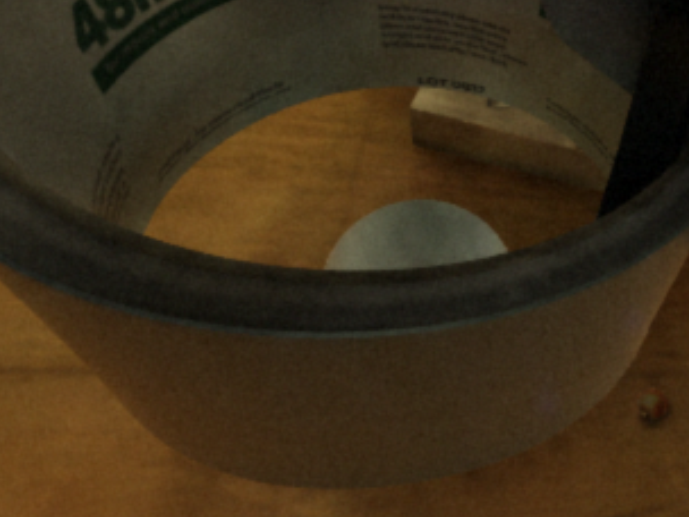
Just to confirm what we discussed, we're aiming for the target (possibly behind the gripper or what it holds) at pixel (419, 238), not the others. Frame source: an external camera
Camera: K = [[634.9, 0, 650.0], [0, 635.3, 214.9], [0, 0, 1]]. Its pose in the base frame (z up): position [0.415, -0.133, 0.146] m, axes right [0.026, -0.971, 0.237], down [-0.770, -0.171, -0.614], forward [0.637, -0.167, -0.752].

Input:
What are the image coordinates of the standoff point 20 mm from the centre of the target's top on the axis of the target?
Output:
[414, 170]
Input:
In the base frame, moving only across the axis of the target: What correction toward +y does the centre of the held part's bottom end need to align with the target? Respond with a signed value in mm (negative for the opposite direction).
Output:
0.0
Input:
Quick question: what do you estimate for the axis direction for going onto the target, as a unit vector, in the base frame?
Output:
[0.00, 0.00, -1.00]
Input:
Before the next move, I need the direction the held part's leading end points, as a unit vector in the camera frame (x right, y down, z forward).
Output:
[-0.24, 0.61, 0.75]
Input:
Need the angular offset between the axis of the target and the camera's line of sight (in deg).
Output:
36
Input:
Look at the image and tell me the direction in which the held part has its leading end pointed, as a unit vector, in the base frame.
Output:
[0.00, 0.00, -1.00]
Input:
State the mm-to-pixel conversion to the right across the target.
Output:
5.5
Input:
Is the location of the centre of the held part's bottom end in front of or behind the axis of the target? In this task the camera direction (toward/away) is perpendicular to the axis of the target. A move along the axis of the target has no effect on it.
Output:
in front
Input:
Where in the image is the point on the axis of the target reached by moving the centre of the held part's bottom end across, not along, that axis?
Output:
[417, 208]
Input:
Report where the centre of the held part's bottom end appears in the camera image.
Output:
[410, 228]
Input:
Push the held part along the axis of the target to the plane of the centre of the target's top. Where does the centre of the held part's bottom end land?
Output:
[413, 258]
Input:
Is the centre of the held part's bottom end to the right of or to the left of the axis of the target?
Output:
left
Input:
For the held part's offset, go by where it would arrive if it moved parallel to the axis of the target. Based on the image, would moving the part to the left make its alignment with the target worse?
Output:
Yes
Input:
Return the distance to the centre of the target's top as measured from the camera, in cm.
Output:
13.2 cm
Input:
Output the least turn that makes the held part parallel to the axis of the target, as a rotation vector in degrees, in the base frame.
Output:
[0, 0, 0]
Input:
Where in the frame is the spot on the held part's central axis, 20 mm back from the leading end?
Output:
[405, 151]
